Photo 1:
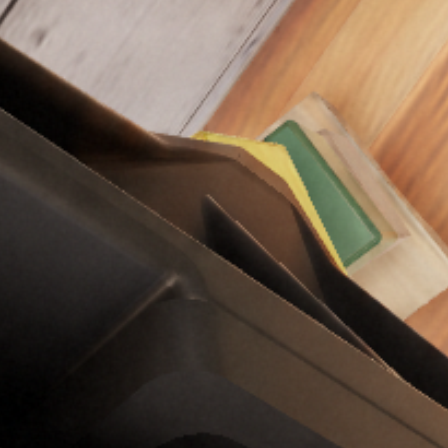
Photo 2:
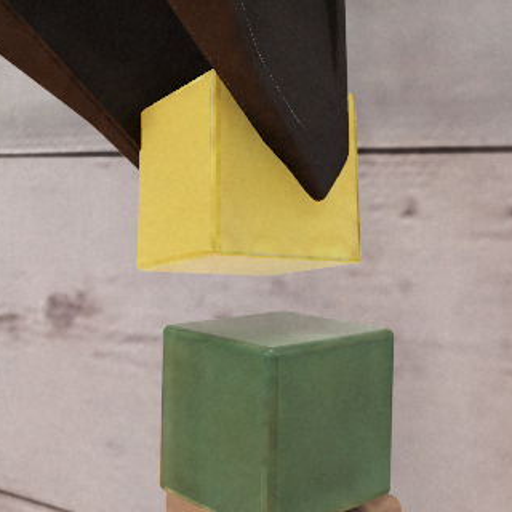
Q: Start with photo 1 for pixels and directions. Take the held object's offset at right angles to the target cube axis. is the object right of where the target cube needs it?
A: no
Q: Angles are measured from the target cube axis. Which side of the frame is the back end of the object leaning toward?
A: Left
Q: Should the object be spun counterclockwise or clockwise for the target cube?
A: Counterclockwise
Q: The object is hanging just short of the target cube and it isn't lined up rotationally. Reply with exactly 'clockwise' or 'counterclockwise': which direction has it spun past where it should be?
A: clockwise
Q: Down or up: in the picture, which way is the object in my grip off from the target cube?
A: down
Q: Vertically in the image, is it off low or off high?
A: Low
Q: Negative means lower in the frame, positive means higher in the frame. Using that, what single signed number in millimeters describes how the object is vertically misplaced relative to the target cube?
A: -5 mm
